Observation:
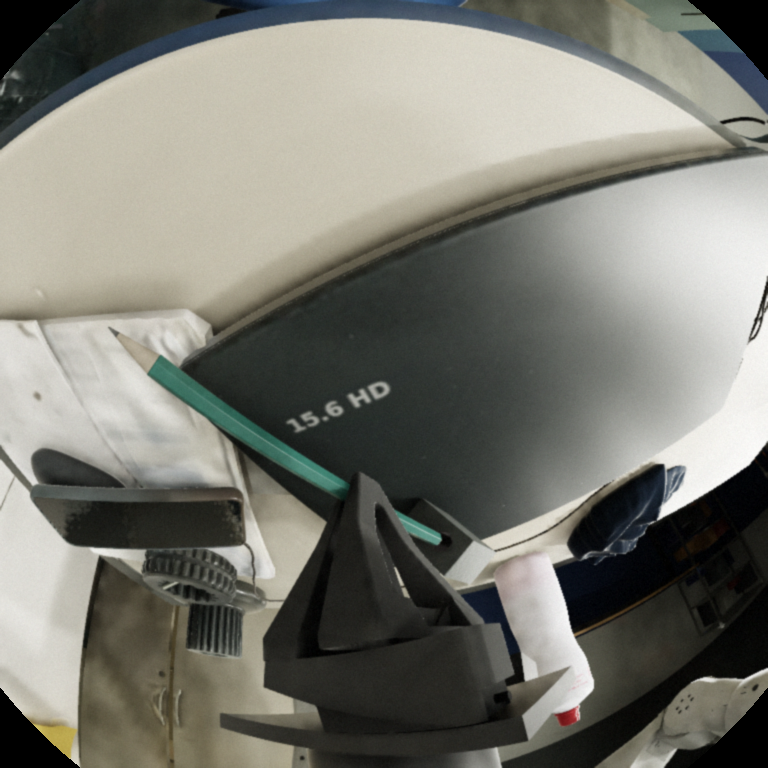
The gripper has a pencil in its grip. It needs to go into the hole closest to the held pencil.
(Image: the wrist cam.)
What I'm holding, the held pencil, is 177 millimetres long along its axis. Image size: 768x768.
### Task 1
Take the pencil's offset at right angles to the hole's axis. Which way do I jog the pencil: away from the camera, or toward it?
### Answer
away
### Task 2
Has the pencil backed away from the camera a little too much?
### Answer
No
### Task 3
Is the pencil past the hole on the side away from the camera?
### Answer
No
